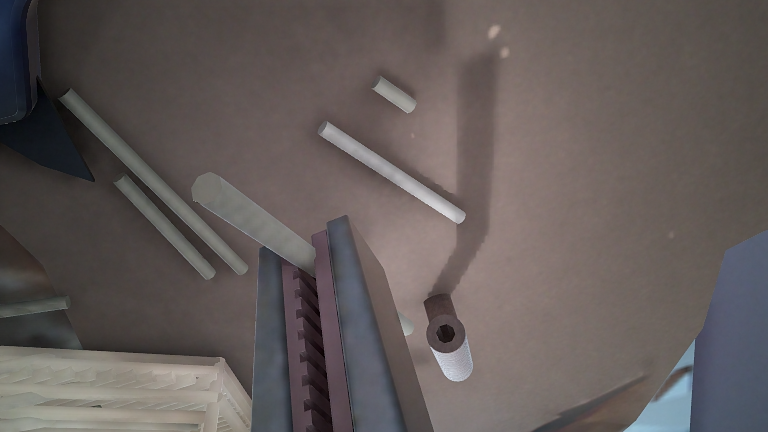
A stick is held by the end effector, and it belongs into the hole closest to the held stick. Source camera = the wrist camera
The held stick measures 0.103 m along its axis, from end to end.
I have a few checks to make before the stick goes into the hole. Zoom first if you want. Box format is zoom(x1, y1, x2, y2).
zoom(330, 250, 490, 410)
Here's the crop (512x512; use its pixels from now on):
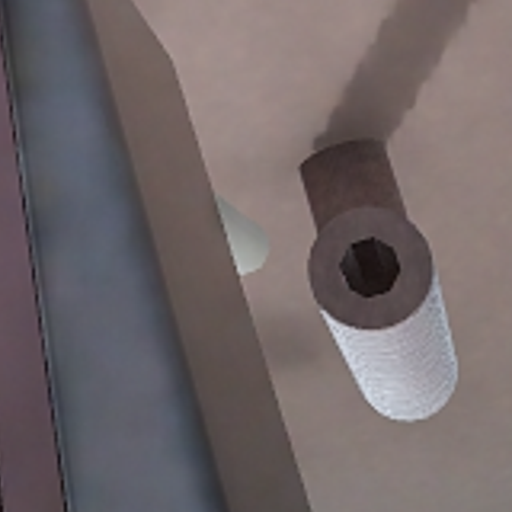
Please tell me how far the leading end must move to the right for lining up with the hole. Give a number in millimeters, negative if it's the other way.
10.2
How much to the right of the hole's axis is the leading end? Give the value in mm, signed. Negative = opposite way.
-10.2
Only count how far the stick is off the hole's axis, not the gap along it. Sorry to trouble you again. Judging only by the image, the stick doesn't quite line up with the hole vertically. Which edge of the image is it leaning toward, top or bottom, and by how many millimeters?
Top, 0.7 mm
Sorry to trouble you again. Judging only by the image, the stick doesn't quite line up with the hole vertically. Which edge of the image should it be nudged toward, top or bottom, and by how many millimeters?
Bottom, 0.7 mm
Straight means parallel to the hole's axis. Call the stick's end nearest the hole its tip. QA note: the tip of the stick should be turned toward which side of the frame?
Left
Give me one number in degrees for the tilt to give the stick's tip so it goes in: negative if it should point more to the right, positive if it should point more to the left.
+7°
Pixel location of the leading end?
(244, 247)
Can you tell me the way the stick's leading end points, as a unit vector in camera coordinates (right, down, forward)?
[0.28, 0.33, 0.90]
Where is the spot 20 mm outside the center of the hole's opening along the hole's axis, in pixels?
(350, 213)
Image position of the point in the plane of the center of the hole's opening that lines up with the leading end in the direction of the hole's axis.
(253, 263)
